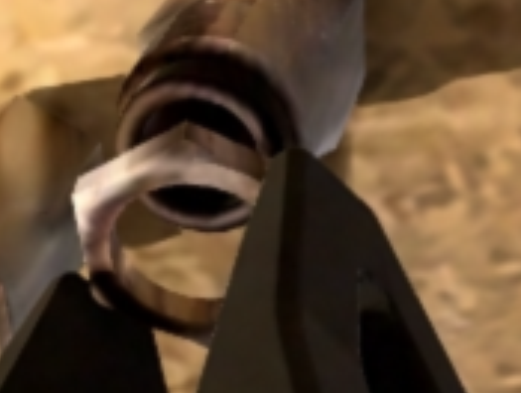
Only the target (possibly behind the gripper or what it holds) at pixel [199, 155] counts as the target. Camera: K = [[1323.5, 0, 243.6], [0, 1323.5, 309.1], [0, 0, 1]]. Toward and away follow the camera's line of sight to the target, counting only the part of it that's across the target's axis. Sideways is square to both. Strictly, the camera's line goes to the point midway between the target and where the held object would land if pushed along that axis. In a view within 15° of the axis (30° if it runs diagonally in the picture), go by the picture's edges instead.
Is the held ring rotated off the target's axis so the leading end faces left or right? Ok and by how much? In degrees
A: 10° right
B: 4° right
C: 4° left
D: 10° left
D
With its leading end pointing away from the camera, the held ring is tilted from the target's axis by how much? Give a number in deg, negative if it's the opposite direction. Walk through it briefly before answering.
Leading end at [201, 232]
10 mm back along its center line: [188, 292]
If it were straight, that would be at [176, 279]
The difference has a component of 6.6 px away from the camera
At about 7.86 px/mm, that's 6.6 / 7.86 = 0.8 mm
Its rear end leans asin(0.8 / 10) = 5° that way, so its leading end points toward the camera
Answer: -5
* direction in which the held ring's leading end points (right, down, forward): [0.11, -0.67, 0.74]
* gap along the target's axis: 16.5 mm
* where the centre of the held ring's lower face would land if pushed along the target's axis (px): [237, 165]
